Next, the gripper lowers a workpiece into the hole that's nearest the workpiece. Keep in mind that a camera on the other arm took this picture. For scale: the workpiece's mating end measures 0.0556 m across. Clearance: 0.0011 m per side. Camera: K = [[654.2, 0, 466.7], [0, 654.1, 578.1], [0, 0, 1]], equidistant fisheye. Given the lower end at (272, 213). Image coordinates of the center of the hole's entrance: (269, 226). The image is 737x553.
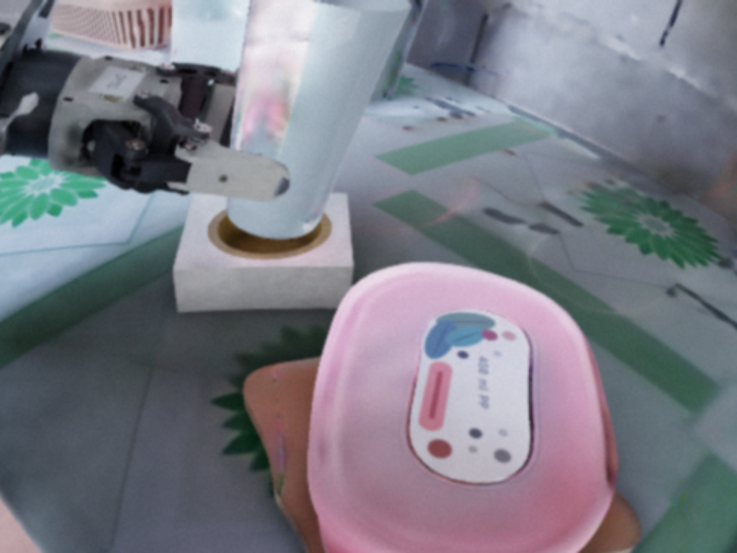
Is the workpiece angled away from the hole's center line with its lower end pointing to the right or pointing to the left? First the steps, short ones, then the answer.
Lower end at (272, 213)
50 mm back along its center line: (291, 136)
If it were straight, that would be at (276, 132)
The difference has a component of 14.7 px to the right
At about 2.0 px/mm, that's 14.7 / 2.0 = 7.4 mm
Its rear end leans asin(7.4 / 50) = 9° that way, so its lower end points to the left
=> left
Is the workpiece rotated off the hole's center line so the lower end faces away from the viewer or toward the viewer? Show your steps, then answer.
Lower end at (272, 213)
50 mm back along its center line: (291, 136)
If it were straight, that would be at (276, 132)
The difference has a component of 2.8 px toward the viewer
At about 0.73 px/mm, that's 2.8 / 0.73 = 3.8 mm
Its rear end leans asin(3.8 / 50) = 4° that way, so its lower end points away from the viewer
=> away
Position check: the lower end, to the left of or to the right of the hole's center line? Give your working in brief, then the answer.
Lower end at (272, 213), hole at (269, 226)
Gap along the axis ≈ 7.0 mm
Pushed straight in, it lands at (272, 224)
Its miss has a component of 2.9 px to the right
Scale that way ≈ 1.81 px/mm
Offset = 2.9 / 1.81 = 1.6 mm
=> right
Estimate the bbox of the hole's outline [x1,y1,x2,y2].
[217, 202, 321, 253]
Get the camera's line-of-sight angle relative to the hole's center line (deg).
59 degrees
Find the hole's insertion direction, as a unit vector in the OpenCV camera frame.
[-0.21, 0.48, 0.85]
